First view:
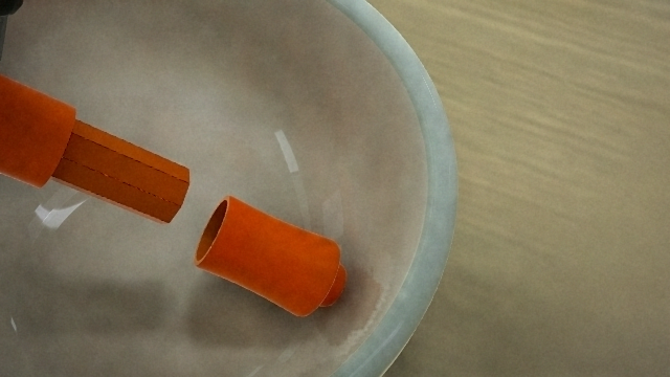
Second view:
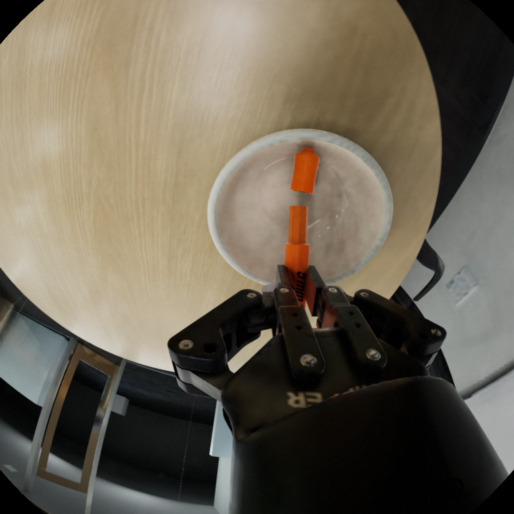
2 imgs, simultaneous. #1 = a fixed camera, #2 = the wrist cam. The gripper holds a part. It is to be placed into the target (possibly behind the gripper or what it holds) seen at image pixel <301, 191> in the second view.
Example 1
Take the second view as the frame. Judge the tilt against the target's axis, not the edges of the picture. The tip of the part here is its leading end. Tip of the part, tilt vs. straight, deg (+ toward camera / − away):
-7°
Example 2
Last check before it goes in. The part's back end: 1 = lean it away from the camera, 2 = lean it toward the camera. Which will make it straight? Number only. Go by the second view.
1
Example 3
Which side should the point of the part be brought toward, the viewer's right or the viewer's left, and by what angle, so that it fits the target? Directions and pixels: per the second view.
The viewer's right, 9°
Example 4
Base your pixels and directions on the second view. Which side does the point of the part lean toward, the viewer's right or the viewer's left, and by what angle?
The viewer's left, 9°
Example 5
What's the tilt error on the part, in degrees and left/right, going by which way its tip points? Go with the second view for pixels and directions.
9° left
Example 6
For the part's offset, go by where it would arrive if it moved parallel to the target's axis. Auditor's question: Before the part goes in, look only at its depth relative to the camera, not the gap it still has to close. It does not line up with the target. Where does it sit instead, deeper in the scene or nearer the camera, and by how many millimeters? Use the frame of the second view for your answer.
Nearer the camera, 5.2 mm
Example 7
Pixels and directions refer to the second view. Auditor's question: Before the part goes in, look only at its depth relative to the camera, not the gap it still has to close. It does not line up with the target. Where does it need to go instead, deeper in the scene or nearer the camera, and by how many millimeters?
Deeper in the scene, 5.2 mm
